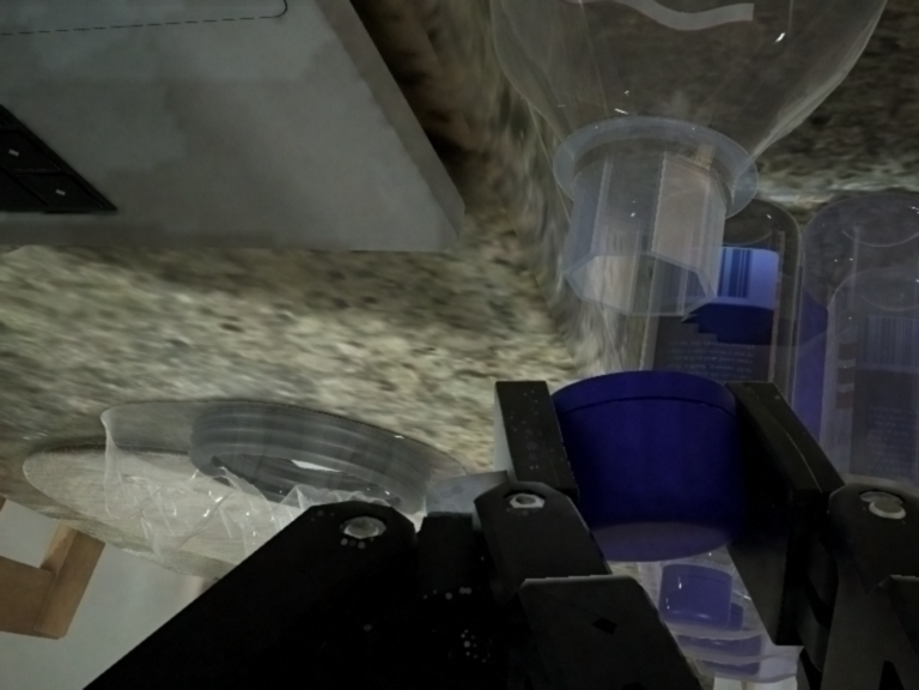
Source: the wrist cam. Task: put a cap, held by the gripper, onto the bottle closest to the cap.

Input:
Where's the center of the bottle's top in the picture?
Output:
x=638, y=285
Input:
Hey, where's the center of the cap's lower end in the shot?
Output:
x=635, y=408
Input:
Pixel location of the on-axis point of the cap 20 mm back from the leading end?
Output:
x=645, y=539
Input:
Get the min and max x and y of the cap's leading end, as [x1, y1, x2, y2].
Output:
[538, 369, 734, 441]
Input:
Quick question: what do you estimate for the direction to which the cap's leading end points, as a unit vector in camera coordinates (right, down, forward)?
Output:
[-0.01, -0.91, 0.42]
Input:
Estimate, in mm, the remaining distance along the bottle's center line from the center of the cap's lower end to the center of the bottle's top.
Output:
19.1 mm
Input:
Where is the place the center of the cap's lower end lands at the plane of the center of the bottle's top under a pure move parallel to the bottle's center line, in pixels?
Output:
x=650, y=294
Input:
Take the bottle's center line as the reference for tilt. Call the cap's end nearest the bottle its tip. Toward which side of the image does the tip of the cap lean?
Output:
Left
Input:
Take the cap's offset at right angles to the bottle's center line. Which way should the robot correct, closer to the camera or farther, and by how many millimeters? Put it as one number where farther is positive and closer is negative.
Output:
-2.7 mm
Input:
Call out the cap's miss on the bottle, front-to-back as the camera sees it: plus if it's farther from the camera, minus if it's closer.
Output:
+2.7 mm
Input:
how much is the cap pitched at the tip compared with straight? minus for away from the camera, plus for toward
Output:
-2°
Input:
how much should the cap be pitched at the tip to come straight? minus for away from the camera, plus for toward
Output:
+2°
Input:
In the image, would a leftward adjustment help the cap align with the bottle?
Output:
Yes
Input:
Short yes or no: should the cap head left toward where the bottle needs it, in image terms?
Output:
Yes
